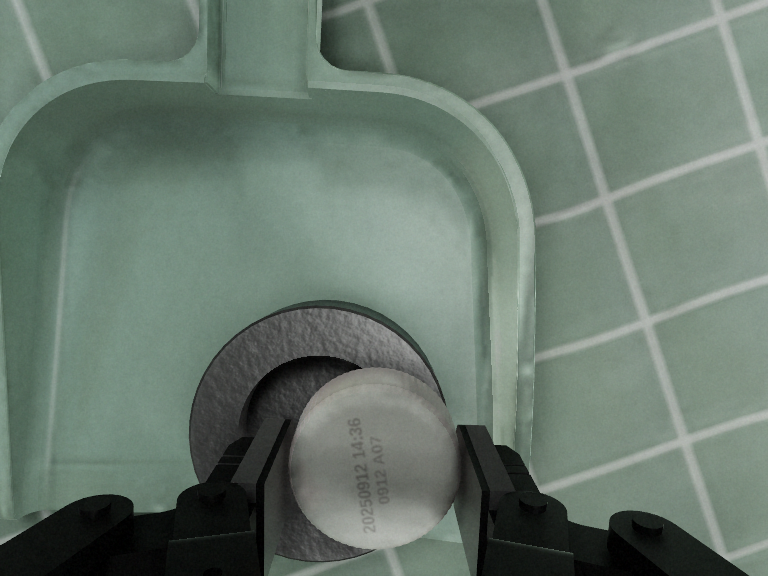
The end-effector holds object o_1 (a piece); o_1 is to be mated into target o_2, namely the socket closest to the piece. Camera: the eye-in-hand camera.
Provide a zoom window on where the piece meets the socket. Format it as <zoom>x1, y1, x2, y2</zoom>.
<zoom>130, 136, 570, 576</zoom>
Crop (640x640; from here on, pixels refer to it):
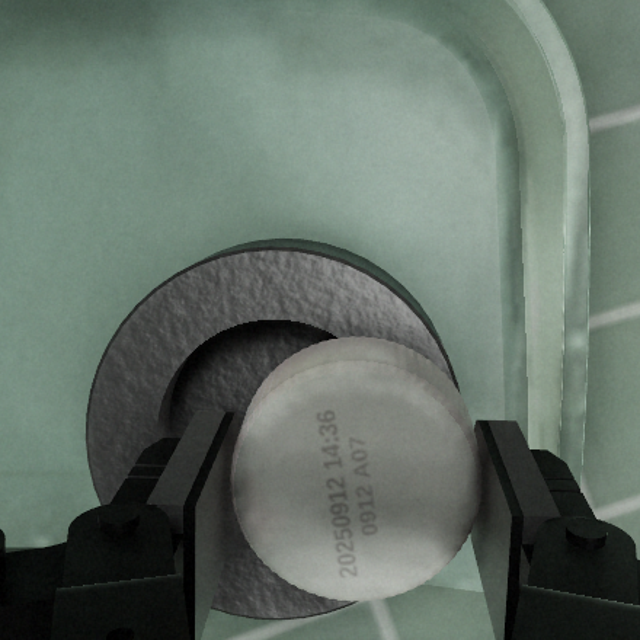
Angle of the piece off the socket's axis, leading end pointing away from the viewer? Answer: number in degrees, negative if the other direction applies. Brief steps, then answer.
If it were straight, the piece would be seen about 18° from end-on
It's seen about 23° from end-on
Its tail end leans 23 - 18 = 5° away from the viewer, so its leading end points toward the viewer
Answer: -5
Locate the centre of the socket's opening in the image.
(274,436)
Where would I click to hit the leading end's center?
(357,448)
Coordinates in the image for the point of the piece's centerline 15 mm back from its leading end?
(355,486)
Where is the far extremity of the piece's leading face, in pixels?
(335,555)
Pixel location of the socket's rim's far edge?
(252,549)
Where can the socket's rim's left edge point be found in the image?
(158,413)
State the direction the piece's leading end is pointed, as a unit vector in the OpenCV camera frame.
[0.01, -0.15, 0.99]
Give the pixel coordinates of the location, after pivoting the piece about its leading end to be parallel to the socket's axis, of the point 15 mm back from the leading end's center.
(356,478)
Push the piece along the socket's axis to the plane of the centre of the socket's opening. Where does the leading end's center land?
(358,443)
